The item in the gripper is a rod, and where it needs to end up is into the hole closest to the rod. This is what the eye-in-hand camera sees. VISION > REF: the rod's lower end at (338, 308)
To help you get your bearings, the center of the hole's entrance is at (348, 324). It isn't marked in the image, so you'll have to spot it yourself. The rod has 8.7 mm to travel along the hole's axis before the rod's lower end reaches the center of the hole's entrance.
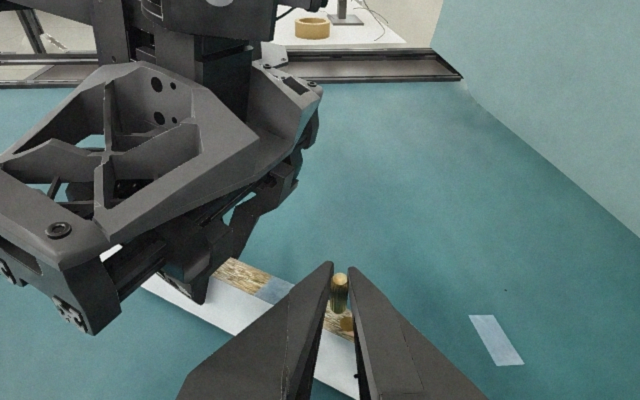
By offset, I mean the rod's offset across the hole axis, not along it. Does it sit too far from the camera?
Yes.
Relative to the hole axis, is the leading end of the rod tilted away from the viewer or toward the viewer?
away
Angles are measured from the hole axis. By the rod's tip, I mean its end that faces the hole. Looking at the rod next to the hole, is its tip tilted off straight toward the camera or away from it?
Its tip is tilted off away from the camera.
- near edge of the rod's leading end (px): (337, 315)
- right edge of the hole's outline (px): (356, 325)
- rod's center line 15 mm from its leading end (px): (339, 291)
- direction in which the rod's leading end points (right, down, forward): [0.00, 0.73, 0.69]
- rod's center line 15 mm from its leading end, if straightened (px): (340, 288)
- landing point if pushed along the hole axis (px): (337, 319)
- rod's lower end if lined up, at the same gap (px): (349, 313)
